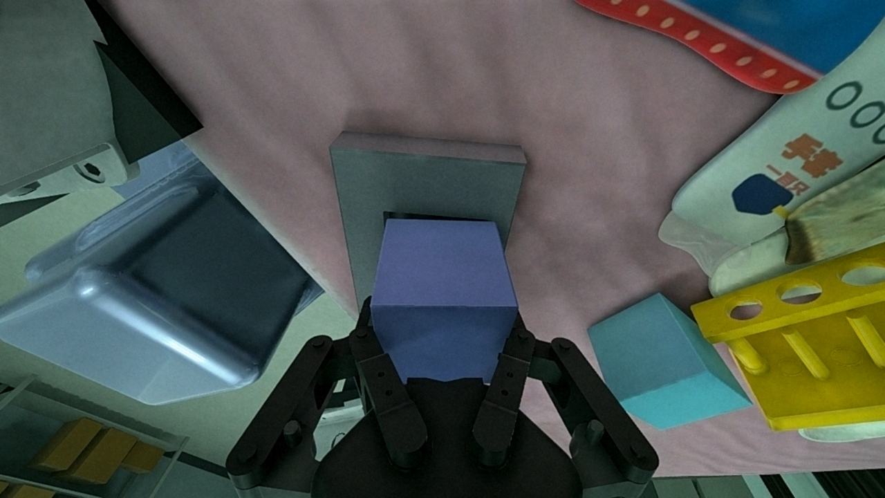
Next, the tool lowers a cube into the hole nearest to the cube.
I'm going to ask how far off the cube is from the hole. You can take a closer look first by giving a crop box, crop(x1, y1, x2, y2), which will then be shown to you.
crop(310, 120, 570, 380)
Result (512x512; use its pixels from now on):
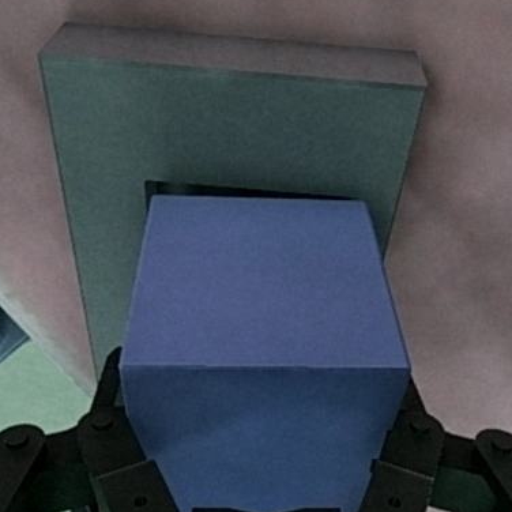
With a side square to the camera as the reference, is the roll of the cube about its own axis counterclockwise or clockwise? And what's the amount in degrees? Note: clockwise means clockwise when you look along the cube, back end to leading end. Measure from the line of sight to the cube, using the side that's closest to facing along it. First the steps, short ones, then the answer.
Across its leading end, its midline runs from (158, 279) to (350, 283)
Square to the camera, that would run from (158, 283) to (351, 278)
So it's rolled about 4° clockwise
Answer: Clockwise, 4°
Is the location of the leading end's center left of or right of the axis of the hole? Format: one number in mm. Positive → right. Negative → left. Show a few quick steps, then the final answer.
Leading end at (255, 281), hole at (246, 274)
Gap along the axis ≈ 3.5 mm
Pushed straight in, it lands at (255, 274)
Its miss has a component of 9.2 px right
Scale that way ≈ 2.84 px/mm
Offset = 9.2 / 2.84 = 3.2 mm
Answer: 3.2
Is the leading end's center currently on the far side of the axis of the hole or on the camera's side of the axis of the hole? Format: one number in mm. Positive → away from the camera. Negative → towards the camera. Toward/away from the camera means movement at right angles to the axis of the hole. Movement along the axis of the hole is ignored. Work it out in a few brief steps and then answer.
Leading end at (255, 281), hole at (246, 274)
Gap along the axis ≈ 3.5 mm
Pushed straight in, it lands at (255, 274)
Its miss has a component of 0.9 px towards the camera
Scale that way ≈ 2.11 px/mm
Offset = 0.9 / 2.11 = 0.4 mm
Answer: -0.4
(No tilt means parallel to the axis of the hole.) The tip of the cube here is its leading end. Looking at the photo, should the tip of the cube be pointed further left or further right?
It should be pointed further right.
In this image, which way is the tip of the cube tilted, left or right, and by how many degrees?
Left, 5 degrees
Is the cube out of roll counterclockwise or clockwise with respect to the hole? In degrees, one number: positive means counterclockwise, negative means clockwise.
1
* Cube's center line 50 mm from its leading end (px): (258, 400)
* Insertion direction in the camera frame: [0.06, -0.64, 0.76]
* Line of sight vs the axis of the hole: 42°
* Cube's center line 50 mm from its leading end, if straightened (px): (243, 400)
